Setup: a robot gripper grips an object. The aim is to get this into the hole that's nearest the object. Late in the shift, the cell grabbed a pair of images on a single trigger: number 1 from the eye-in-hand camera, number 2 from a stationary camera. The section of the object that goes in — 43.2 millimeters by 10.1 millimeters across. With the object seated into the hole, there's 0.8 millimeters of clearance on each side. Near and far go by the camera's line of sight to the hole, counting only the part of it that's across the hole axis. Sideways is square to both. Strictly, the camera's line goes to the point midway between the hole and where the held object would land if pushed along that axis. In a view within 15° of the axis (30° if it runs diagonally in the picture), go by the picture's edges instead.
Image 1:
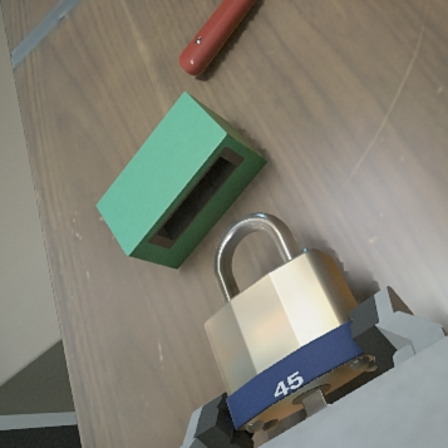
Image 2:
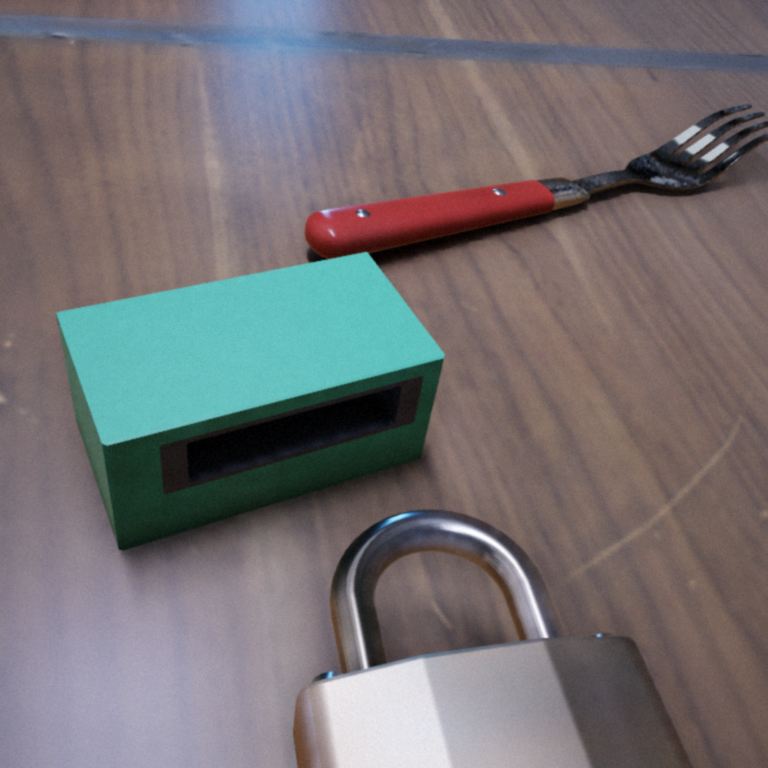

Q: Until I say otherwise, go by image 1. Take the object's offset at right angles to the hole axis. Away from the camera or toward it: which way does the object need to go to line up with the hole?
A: away

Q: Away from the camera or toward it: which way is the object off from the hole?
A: toward

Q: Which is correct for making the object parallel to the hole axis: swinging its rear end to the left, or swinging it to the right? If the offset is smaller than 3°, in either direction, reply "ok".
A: right

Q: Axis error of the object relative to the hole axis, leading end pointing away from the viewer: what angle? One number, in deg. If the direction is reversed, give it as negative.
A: -3
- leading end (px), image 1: (237, 221)
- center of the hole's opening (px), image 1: (196, 200)
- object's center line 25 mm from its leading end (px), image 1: (260, 274)
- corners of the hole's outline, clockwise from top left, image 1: (220, 156), (236, 165), (174, 240), (156, 234)
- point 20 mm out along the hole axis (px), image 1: (219, 228)
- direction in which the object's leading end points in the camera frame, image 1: [-0.38, -0.78, 0.50]
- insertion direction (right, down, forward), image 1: [-0.57, -0.62, 0.54]
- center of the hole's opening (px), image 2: (298, 433)
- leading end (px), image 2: (415, 514)
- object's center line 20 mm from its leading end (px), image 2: (444, 613)
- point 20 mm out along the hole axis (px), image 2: (340, 509)
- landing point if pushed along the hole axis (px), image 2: (344, 400)
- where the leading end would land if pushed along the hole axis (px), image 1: (200, 179)

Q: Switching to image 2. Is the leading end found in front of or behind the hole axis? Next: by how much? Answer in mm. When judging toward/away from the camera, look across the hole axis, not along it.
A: 1.7 mm in front

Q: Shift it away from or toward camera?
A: Away
